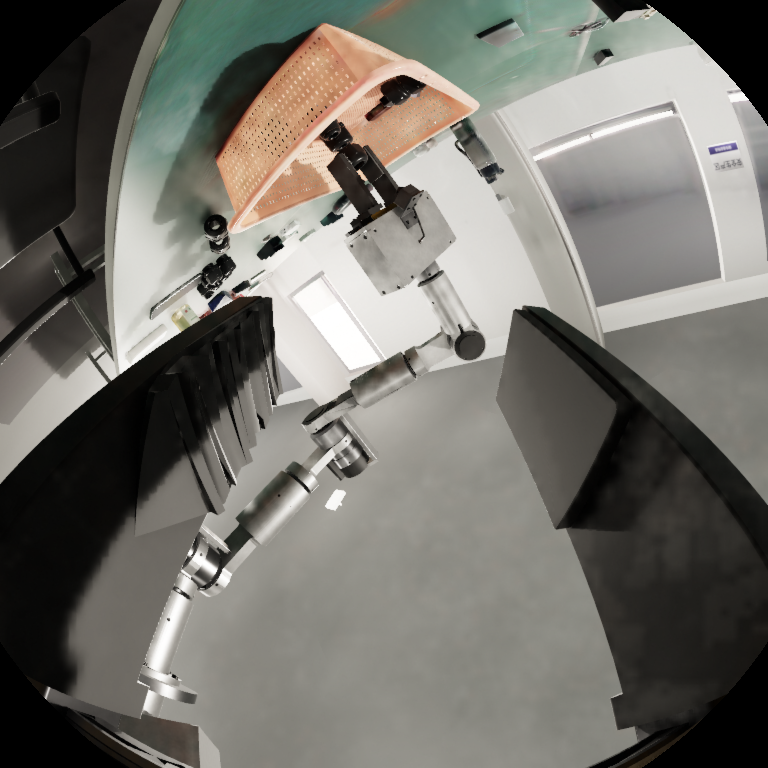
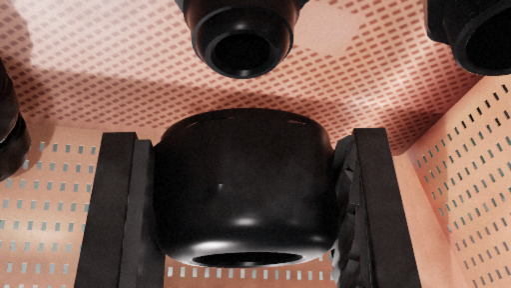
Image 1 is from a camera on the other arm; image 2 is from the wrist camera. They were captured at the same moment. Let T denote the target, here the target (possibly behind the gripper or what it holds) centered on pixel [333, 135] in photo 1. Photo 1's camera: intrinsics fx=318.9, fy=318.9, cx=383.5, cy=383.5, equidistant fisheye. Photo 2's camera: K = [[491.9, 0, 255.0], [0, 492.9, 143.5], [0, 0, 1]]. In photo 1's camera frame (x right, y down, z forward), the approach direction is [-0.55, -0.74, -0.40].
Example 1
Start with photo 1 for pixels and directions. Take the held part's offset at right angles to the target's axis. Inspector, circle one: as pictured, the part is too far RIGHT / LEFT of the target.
Left

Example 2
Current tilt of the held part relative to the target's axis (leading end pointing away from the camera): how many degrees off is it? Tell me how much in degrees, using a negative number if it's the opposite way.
5

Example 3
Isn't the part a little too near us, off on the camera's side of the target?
No
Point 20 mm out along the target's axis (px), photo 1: (342, 147)
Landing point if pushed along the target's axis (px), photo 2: (242, 47)
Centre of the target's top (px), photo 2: (243, 56)

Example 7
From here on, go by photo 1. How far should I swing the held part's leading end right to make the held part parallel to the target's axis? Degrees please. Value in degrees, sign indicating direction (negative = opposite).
7

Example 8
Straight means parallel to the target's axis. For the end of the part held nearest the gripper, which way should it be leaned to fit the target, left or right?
left
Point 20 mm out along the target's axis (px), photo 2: (245, 120)
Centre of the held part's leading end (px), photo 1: (344, 153)
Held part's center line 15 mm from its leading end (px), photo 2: (246, 206)
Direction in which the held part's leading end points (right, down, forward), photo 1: [-0.64, -0.72, -0.27]
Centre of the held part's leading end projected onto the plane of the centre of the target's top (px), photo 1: (332, 137)
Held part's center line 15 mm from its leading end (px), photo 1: (352, 160)
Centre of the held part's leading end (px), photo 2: (245, 142)
